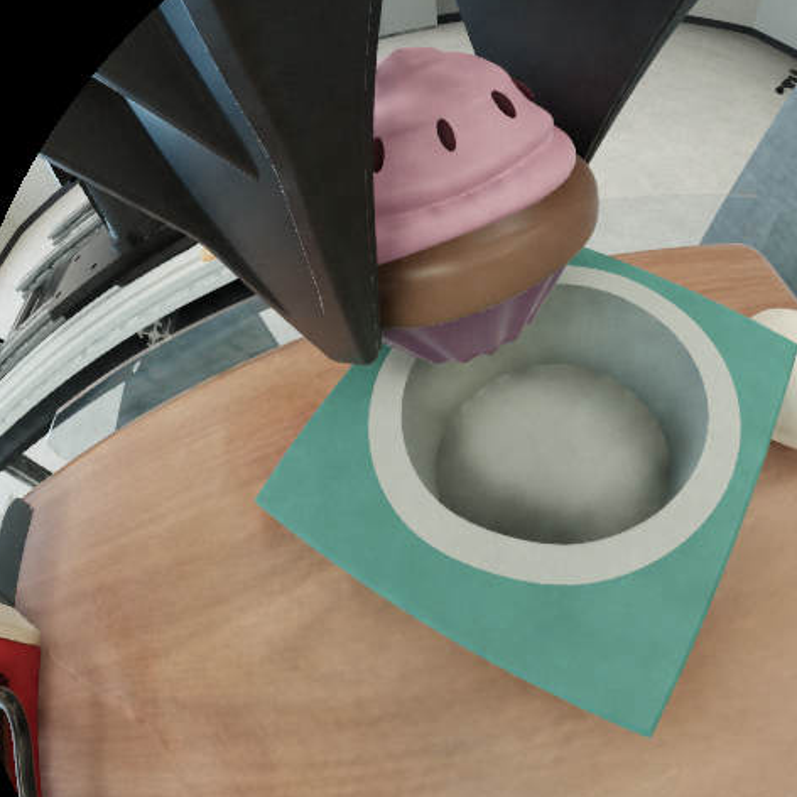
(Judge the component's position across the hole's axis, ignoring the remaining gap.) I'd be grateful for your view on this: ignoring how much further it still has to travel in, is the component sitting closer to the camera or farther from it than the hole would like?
farther
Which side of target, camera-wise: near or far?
Far.
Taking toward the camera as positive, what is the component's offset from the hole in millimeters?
-18.2 mm
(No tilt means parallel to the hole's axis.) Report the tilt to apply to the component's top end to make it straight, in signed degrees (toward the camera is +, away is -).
+6.6°
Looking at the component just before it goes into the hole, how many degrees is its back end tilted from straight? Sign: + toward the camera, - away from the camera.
-6.6°
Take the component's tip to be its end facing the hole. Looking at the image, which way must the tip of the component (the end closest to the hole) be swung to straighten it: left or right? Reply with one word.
left
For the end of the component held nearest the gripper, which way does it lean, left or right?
left
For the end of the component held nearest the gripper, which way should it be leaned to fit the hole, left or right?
right
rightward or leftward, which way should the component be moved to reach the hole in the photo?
rightward
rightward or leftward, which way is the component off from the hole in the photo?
leftward
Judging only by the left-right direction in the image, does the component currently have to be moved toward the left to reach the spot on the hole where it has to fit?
No
